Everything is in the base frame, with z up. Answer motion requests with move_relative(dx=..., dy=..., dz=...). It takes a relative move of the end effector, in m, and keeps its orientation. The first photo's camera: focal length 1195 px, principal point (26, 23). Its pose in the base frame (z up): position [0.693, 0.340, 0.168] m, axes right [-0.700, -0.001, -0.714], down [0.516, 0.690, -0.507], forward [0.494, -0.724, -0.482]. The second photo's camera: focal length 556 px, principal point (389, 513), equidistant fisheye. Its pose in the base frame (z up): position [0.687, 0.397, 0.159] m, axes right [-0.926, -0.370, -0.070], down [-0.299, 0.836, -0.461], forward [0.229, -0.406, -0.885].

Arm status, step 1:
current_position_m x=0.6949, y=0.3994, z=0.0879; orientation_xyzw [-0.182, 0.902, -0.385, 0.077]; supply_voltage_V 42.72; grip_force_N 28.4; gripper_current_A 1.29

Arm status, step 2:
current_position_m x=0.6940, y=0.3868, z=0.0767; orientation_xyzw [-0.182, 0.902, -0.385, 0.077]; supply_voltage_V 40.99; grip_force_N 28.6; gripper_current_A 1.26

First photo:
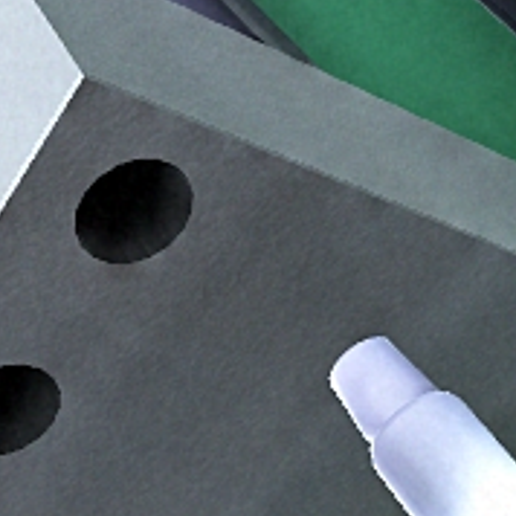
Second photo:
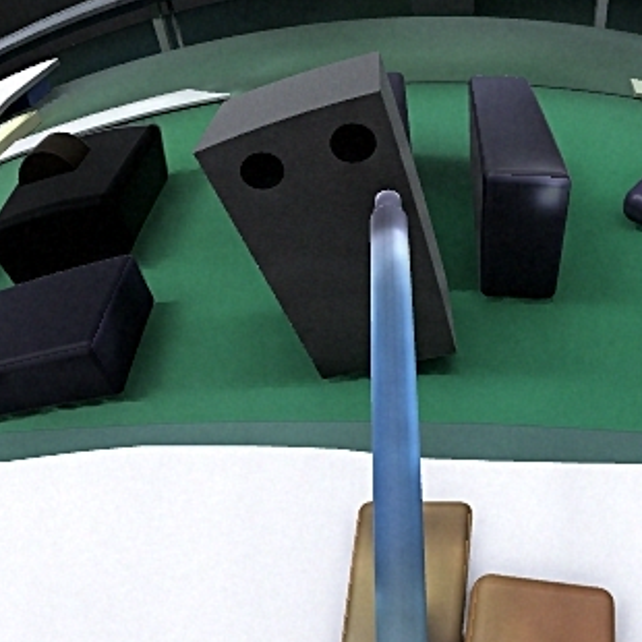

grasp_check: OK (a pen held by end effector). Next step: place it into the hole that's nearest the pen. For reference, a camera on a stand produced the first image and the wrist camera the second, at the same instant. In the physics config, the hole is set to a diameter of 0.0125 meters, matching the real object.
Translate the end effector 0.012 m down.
move_relative(dx=0.0000, dy=0.0000, dz=-0.0120)
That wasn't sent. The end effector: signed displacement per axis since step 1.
x=-0.0009, y=-0.0126, z=-0.0112
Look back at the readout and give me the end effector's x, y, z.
x=0.6940, y=0.3868, z=0.0767
